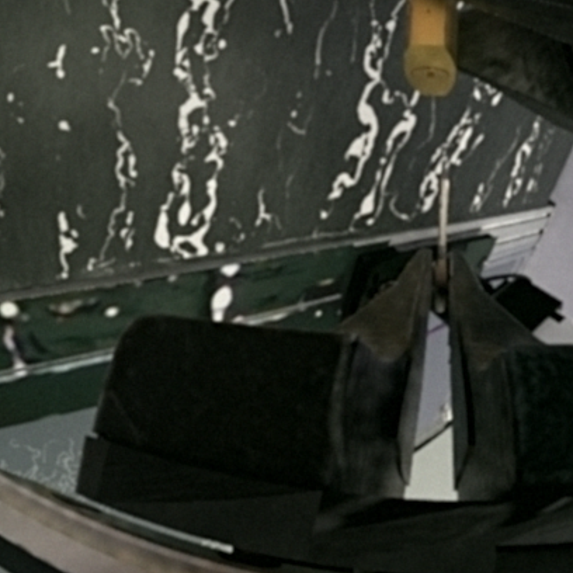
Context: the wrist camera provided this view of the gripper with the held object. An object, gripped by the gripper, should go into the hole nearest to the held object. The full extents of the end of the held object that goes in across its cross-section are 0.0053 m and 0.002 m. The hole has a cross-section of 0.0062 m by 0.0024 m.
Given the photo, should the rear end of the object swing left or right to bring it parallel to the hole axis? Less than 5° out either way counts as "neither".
neither
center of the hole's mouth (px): [430, 74]
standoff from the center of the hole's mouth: 31 mm

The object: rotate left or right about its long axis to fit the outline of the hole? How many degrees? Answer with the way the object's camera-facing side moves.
Hard to tell from this view: somewhere between 24° left and 13° right. A closer look or another angle would help.
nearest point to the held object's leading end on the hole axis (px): [424, 173]
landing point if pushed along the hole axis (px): [449, 73]

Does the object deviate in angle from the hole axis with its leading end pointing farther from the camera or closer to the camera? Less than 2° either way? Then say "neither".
closer

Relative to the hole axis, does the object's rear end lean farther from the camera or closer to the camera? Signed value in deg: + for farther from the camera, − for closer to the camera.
7
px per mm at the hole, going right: 3.2
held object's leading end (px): [444, 174]

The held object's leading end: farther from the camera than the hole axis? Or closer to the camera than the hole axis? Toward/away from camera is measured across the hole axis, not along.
closer

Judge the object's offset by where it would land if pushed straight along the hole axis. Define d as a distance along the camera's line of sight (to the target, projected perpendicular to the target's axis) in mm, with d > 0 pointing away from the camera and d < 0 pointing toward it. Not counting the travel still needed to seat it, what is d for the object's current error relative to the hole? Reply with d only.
-2

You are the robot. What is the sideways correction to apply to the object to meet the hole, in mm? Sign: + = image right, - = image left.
-6 mm
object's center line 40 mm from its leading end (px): [439, 305]

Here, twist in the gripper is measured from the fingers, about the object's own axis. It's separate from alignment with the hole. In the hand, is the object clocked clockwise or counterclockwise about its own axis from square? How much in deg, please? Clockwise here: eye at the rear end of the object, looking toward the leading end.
Can't tell exactly from this view: somewhere between 36° clockwise and 2° counterclockwise. A closer look or another angle would help.
